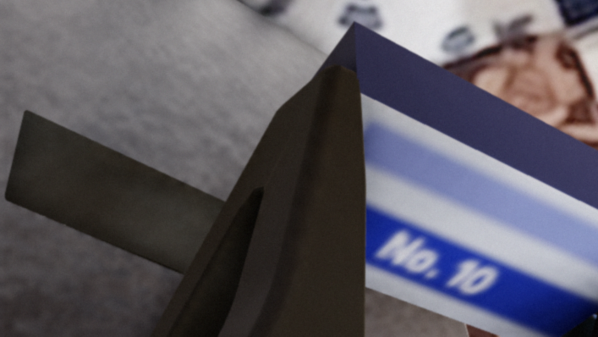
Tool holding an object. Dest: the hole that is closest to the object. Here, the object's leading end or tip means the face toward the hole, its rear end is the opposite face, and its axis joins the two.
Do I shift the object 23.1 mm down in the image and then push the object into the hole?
No. That move goes the wrong way. Tilt the object's rear end 8.1 deg farther from the camera, pivoting on its leading end. Shift the object 23.1 mm up in the image. Then slide it straight in.
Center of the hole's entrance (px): [195, 231]
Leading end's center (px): [399, 264]
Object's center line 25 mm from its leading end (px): [516, 154]
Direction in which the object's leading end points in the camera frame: [-0.60, 0.63, 0.49]
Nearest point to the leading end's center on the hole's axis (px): [280, 144]
